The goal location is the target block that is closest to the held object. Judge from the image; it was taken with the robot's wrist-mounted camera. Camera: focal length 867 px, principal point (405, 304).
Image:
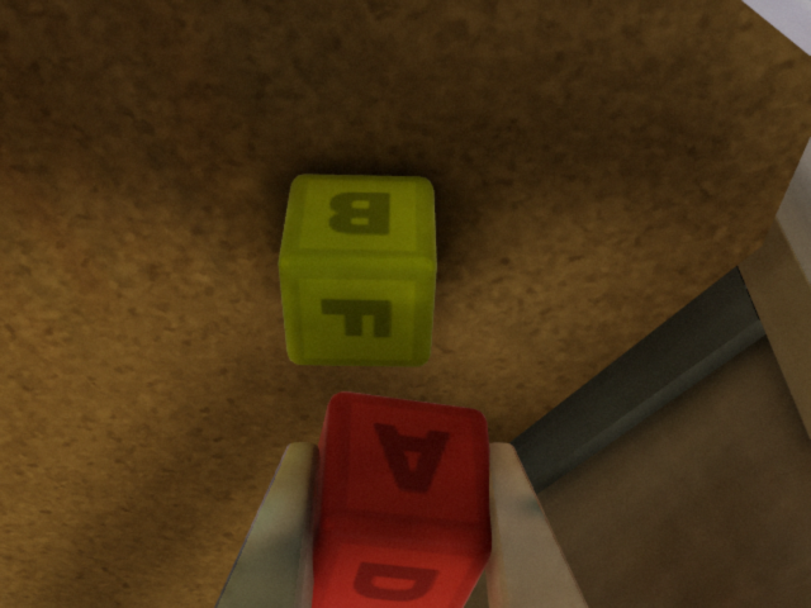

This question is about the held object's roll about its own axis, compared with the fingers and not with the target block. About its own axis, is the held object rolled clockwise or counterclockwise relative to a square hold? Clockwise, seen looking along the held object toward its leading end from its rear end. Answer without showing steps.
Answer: clockwise
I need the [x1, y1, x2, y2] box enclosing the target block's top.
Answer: [280, 266, 432, 370]
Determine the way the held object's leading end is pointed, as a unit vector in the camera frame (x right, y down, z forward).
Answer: [-0.01, -0.69, 0.72]
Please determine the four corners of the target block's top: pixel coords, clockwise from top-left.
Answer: (280, 266), (432, 269), (426, 370), (290, 368)
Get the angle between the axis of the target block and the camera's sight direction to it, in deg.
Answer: 45°
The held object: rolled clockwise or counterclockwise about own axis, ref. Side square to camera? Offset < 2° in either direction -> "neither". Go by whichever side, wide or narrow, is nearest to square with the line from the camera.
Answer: clockwise
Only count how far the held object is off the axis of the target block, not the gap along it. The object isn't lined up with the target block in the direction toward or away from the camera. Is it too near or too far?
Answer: Too far
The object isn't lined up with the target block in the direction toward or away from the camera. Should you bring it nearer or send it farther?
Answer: Nearer
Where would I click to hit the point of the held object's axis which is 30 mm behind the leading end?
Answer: (394, 563)
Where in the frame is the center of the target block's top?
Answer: (357, 321)
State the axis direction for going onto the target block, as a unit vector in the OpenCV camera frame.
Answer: [0.00, -0.69, 0.72]
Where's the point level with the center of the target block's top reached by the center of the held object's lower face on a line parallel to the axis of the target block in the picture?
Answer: (395, 378)
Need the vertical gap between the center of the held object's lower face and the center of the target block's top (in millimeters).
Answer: 18.7 mm
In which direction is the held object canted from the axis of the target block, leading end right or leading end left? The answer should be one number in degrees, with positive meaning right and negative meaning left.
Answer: 0
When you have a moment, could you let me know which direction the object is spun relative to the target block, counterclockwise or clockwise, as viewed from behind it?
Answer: Clockwise
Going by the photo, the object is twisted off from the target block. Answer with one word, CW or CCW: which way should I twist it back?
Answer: CCW
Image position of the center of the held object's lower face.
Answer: (395, 441)
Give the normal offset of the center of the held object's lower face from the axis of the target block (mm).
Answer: 21.2 mm
